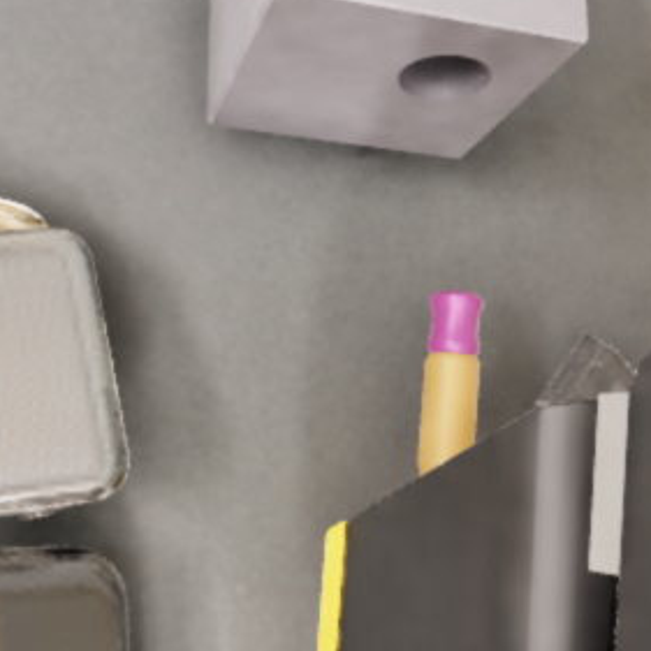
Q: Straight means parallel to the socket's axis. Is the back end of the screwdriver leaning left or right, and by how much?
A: Left, 5°
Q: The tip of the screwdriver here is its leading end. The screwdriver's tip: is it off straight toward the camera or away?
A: Toward, by 7°.
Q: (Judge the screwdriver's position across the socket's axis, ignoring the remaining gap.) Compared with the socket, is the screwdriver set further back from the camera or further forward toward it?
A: Further back
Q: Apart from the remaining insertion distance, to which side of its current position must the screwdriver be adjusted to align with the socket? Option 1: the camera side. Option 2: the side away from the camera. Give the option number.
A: 1
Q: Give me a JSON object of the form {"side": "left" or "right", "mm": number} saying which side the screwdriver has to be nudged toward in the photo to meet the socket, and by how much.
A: {"side": "left", "mm": 1.3}
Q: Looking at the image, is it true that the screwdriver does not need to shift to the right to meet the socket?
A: Yes
